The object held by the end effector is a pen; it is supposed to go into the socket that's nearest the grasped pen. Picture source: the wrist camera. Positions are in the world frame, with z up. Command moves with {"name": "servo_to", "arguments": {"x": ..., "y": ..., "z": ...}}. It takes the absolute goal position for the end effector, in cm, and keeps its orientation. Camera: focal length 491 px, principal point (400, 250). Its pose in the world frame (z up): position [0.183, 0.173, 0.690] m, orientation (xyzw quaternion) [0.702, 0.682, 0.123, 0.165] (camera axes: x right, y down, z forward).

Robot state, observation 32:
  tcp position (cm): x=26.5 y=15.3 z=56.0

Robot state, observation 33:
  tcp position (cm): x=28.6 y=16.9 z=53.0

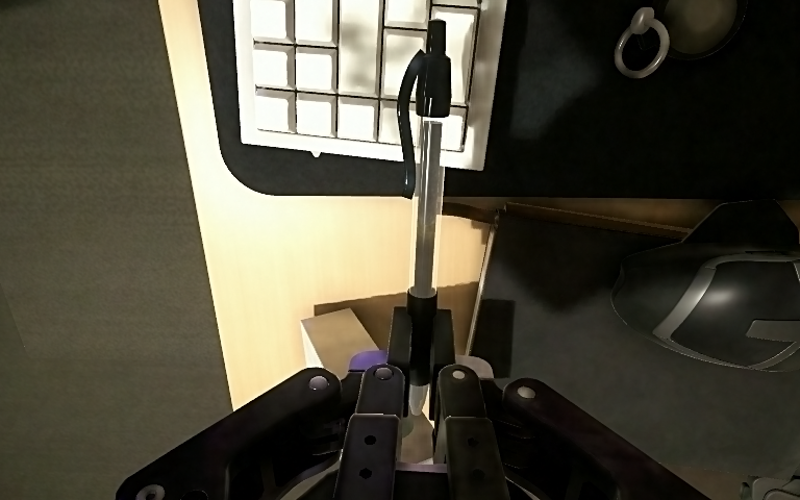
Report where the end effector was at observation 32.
x=26.5 y=15.3 z=56.0
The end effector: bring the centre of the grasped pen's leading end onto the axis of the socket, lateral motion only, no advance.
{"name": "servo_to", "arguments": {"x": 28.6, "y": 16.0, "z": 52.8}}
